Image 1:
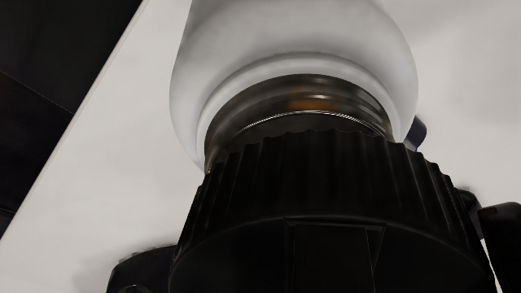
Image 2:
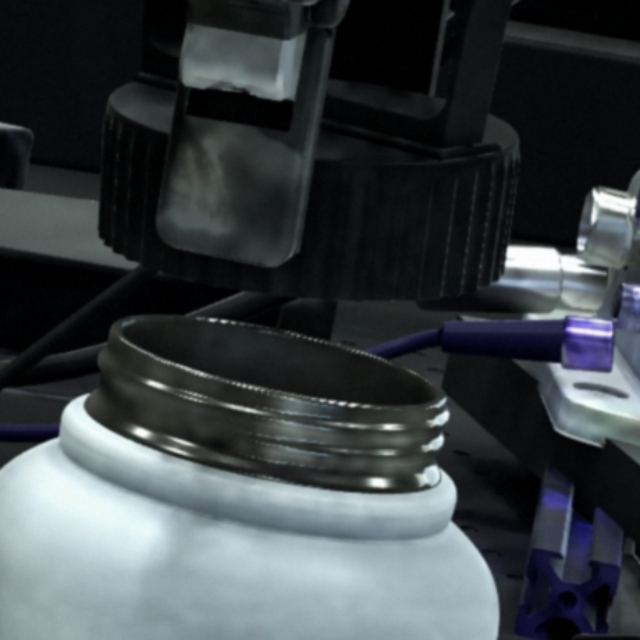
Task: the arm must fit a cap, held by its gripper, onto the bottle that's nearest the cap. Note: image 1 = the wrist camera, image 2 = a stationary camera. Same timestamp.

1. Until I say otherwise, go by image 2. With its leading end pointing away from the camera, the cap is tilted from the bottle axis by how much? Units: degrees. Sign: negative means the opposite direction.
4
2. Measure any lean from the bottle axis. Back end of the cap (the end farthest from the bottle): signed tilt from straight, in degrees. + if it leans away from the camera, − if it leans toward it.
-4°
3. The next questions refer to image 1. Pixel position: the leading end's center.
(321, 229)
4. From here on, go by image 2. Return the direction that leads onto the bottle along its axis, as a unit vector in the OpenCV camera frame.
[-0.21, 0.96, 0.18]
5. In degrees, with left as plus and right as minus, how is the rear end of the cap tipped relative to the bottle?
+6°
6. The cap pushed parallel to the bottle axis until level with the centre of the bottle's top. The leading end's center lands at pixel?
(279, 354)
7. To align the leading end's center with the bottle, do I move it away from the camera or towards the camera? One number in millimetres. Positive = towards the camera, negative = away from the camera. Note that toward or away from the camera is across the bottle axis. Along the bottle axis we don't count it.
4
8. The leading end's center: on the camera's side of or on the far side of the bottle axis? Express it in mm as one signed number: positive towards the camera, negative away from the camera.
-4
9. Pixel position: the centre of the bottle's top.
(279, 359)
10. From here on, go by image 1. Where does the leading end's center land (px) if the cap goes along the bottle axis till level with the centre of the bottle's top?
(313, 178)
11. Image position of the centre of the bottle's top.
(301, 185)
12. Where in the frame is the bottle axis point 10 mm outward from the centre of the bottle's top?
(305, 212)
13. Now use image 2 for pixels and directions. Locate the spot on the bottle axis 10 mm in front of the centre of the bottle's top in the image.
(292, 301)
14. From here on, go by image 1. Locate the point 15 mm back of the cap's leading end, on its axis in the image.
(322, 281)
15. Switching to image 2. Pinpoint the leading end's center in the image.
(301, 251)
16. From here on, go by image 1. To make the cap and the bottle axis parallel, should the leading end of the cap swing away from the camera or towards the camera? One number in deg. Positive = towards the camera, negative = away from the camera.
3
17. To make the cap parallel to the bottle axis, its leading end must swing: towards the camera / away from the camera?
towards
